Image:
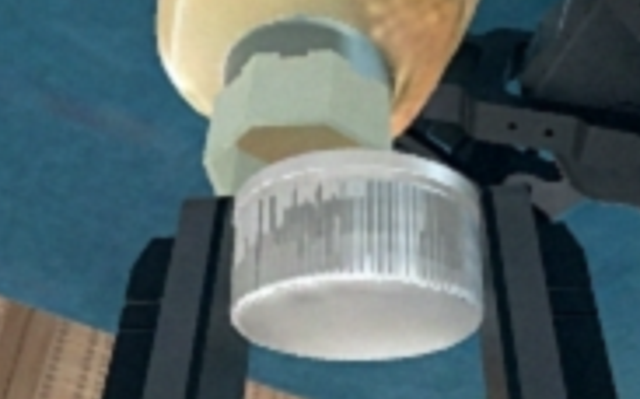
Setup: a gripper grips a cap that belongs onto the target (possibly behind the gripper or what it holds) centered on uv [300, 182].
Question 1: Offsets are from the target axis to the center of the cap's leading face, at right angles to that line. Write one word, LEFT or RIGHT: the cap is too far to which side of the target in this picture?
RIGHT

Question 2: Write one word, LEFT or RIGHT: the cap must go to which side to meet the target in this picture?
LEFT

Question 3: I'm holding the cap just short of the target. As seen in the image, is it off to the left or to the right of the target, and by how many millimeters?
To the right, 9.2 mm

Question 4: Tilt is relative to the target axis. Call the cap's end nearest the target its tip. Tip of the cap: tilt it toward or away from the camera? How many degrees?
Away, 9°

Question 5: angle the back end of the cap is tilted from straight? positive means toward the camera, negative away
-9°

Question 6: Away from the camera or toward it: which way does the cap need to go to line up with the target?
away

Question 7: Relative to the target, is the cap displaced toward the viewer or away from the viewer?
Toward the viewer
